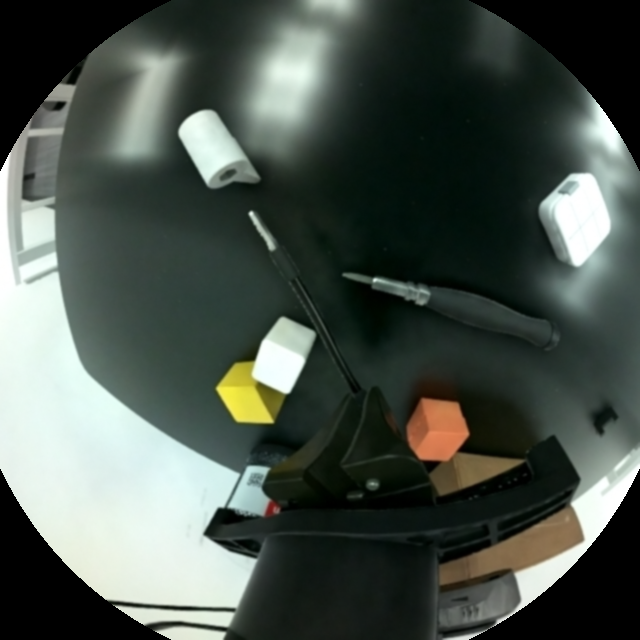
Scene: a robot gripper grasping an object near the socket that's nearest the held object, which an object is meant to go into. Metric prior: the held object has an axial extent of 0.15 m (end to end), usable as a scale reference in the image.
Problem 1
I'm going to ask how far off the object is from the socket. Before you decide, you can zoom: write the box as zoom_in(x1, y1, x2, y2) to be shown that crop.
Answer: zoom_in(170, 150, 310, 290)
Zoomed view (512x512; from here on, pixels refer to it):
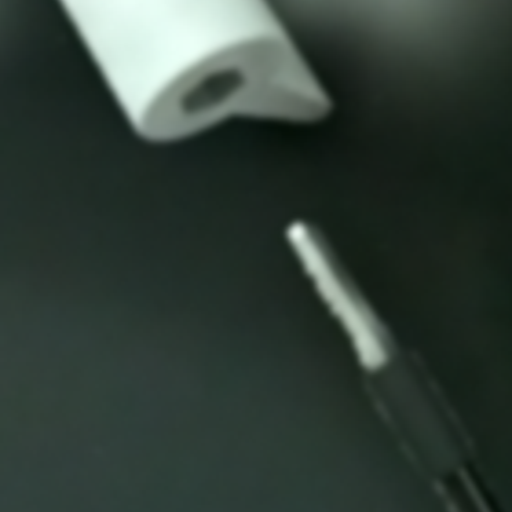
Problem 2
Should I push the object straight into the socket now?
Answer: Yes. It's lined up and straight, so guide it straight in.
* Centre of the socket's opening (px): [213, 90]
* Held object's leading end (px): [298, 227]
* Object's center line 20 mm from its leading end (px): [382, 362]
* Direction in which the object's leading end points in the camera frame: [-0.50, -0.81, -0.30]
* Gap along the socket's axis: 21.3 mm
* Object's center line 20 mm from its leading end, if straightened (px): [382, 362]
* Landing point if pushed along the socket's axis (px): [217, 94]
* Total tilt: 0 degrees
